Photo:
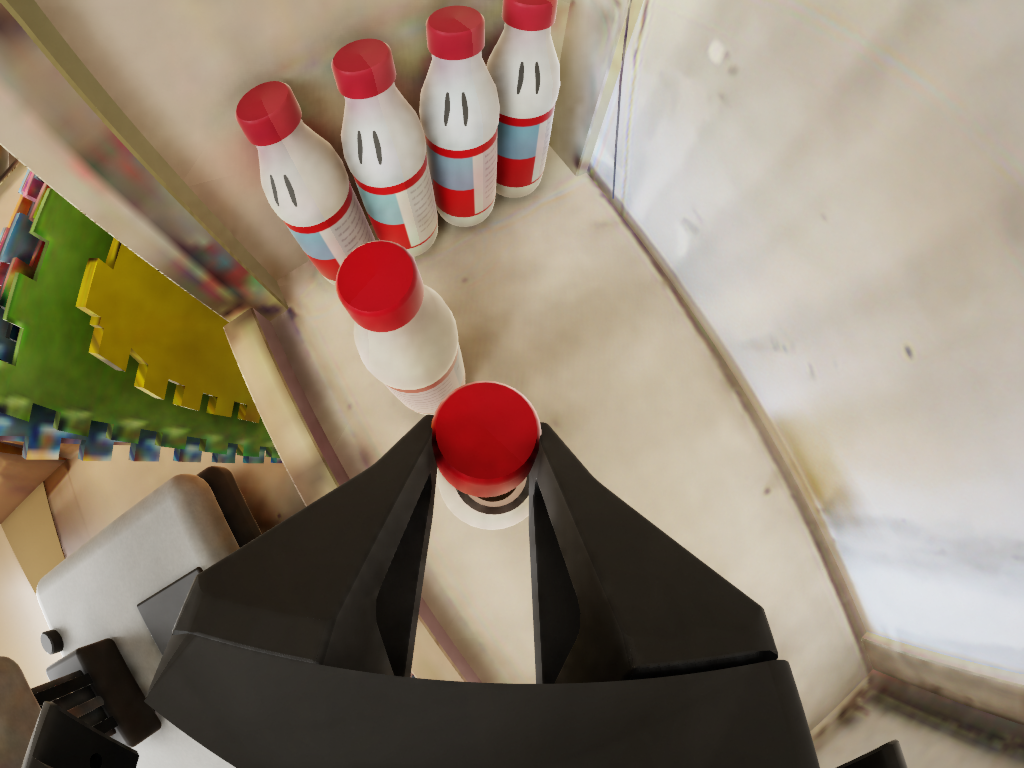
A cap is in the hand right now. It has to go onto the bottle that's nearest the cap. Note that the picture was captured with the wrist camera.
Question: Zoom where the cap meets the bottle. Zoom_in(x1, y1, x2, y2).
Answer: zoom_in(370, 340, 620, 590)
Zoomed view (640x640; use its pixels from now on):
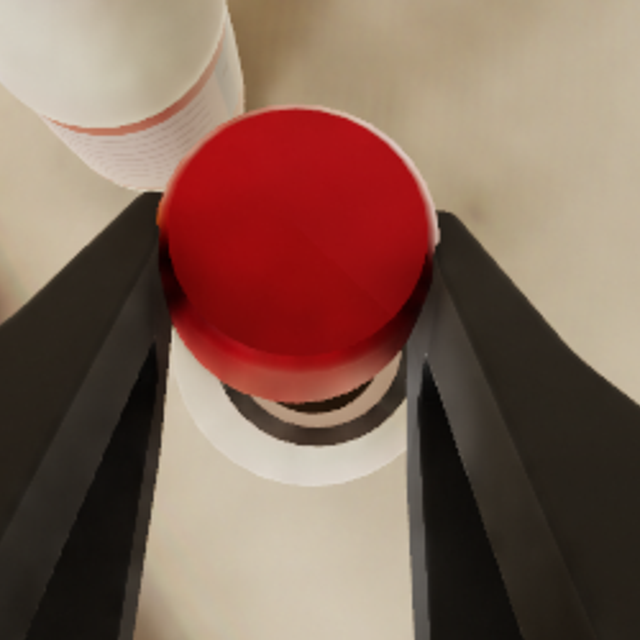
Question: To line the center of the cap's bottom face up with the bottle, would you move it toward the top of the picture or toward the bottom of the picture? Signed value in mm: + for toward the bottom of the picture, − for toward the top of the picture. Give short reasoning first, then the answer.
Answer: Bottom at [294, 275], bottle at [317, 342]
Gap along the axis ≈ 6.4 mm
Pushed straight on, it lands at [294, 279]
Its miss has a component of 63.0 px toward the top of the picture
Scale that way ≈ 9.85 px/mm
Offset = 63.0 / 9.85 = 6.4 mm
Answer: 6.4
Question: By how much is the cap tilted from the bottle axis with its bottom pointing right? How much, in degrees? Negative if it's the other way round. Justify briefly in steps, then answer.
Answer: Bottom at [294, 275]
10 mm back along its center line: [296, 244]
If it were straight, that would be at [293, 267]
The difference has a component of 2.9 px right
At about 11.35 px/mm, that's 2.9 / 11.35 = 0.3 mm
Its upper end leans asin(0.3 / 10) = 2° that way, so its bottom points left
Answer: -2
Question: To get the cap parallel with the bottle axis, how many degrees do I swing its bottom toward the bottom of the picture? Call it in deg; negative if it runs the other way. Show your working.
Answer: Bottom at [294, 275]
10 mm back along its center line: [296, 244]
If it were straight, that would be at [293, 267]
The difference has a component of 23.4 px toward the top of the picture
At about 11.29 px/mm, that's 23.4 / 11.29 = 2.1 mm
Its upper end leans asin(2.1 / 10) = 12° that way, so its bottom points toward the bottom of the picture
Answer: -12
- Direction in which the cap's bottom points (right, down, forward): [-0.08, 0.40, 0.91]
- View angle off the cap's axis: 16°
